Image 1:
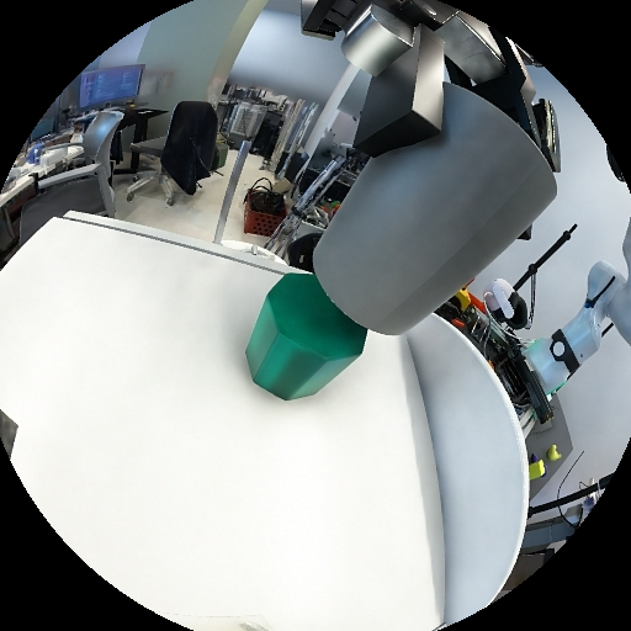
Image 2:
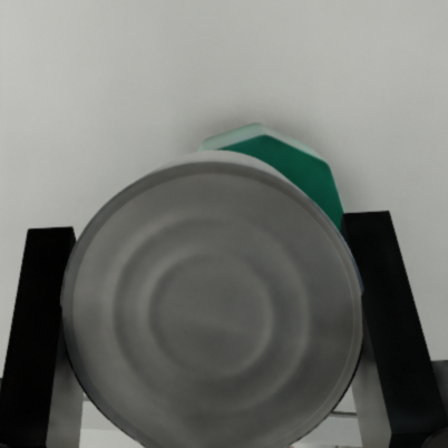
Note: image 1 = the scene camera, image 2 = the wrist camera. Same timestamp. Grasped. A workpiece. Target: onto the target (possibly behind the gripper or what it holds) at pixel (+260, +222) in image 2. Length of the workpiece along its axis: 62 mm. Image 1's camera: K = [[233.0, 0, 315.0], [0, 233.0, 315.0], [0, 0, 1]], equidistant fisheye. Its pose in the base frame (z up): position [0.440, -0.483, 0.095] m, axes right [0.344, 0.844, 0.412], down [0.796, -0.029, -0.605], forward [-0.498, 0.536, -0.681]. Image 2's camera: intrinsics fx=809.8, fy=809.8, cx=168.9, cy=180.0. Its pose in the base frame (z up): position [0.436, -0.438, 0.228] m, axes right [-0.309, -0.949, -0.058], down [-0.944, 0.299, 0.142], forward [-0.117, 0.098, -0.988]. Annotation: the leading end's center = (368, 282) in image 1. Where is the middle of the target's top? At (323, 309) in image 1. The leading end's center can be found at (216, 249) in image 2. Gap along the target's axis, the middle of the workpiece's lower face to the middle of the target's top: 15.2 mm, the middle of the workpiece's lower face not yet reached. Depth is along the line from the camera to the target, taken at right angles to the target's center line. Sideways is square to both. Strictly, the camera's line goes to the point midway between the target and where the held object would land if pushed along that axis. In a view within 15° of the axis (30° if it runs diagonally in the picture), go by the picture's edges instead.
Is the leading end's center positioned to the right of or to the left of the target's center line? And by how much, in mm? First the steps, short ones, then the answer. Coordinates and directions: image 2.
Leading end at (216, 249), target at (260, 222)
Gap along the axis ≈ 15.2 mm
Pushed straight on, it lands at (216, 234)
Its miss has a component of 43.7 px to the left
Scale that way ≈ 4.28 px/mm
Offset = 43.7 / 4.28 = 10.2 mm
So: 10.2 mm left
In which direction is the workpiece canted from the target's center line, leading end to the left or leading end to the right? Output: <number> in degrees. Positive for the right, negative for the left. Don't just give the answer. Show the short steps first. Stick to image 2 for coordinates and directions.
Leading end at (216, 249)
50 mm back along its center line: (211, 298)
If it were straight, that would be at (216, 321)
The difference has a component of 4.4 px to the left
At about 6.44 px/mm, that's 4.4 / 6.44 = 0.7 mm
Its back end leans asin(0.7 / 50) = 1° that way, so its leading end points to the right
So: 1
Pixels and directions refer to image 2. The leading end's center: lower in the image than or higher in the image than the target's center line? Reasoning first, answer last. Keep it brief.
Leading end at (216, 249), target at (260, 222)
Gap along the axis ≈ 15.2 mm
Pushed straight on, it lands at (216, 234)
Its miss has a component of 12.7 px toward the bottom of the picture
Scale that way ≈ 4.18 px/mm
Offset = 12.7 / 4.18 = 3.0 mm
So: Lower
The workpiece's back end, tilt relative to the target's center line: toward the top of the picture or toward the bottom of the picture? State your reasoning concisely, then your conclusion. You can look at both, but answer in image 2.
Leading end at (216, 249)
50 mm back along its center line: (211, 298)
If it were straight, that would be at (216, 321)
The difference has a component of 23.1 px toward the top of the picture
At about 6.22 px/mm, that's 23.1 / 6.22 = 3.7 mm
Its back end leans asin(3.7 / 50) = 4° that way, so its leading end points toward the bottom of the picture
So: Up
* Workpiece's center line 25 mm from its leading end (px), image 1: (414, 229)
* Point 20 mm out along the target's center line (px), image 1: (351, 268)
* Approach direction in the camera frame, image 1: [-0.41, 0.60, 0.68]
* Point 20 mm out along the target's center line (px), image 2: (265, 240)
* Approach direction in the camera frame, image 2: [0.06, -0.14, 0.99]
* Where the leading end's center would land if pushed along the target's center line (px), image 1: (346, 309)
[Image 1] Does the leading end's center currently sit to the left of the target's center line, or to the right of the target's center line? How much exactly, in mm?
6.9 mm right
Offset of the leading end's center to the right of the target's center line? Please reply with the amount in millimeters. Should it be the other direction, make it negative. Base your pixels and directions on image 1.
6.9
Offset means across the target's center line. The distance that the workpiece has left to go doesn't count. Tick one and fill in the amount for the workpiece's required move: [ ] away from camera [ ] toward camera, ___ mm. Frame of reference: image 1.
Toward camera, 8.1 mm
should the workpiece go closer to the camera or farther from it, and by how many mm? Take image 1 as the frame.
closer to the camera, 8.1 mm
